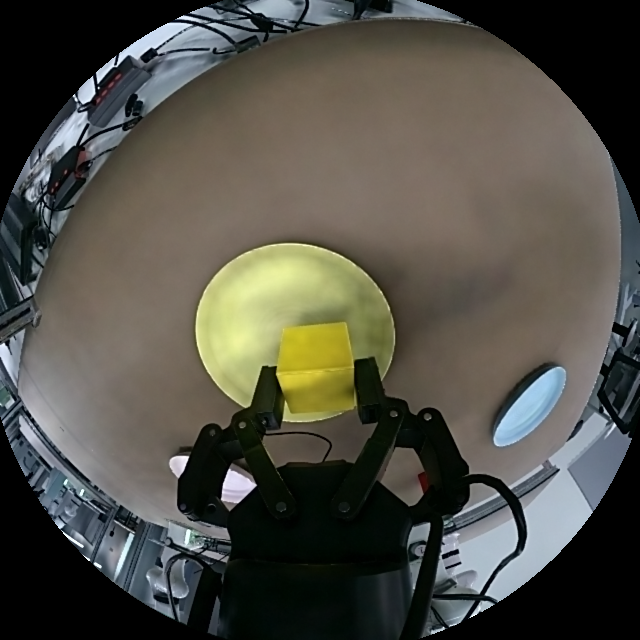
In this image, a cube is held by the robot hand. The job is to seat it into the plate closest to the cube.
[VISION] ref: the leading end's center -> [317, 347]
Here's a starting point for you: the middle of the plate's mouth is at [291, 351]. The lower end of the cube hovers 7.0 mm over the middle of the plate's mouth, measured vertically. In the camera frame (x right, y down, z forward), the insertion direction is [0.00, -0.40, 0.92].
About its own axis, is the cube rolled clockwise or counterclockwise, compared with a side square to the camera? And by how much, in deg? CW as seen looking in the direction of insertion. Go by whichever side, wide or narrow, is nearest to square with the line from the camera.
6 degrees counterclockwise

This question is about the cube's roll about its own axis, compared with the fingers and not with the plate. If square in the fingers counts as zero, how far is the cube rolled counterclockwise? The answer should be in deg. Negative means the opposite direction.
-1

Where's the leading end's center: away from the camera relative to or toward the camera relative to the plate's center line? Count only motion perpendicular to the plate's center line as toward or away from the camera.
toward

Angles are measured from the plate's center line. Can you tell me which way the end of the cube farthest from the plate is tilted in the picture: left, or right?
Right

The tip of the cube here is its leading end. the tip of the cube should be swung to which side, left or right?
right

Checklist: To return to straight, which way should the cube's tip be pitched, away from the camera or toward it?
The tip should be pitched 12° away from the camera.

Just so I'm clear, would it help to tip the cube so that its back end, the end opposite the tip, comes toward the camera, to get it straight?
Yes
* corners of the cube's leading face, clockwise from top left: [283, 326], [345, 320], [347, 364], [294, 369]
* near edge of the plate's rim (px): [301, 246]
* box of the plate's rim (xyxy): [197, 245, 392, 420]
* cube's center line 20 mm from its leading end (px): [318, 364]
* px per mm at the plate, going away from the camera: 1.0
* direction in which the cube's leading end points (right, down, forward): [-0.02, -0.58, 0.82]
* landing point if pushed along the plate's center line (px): [317, 343]
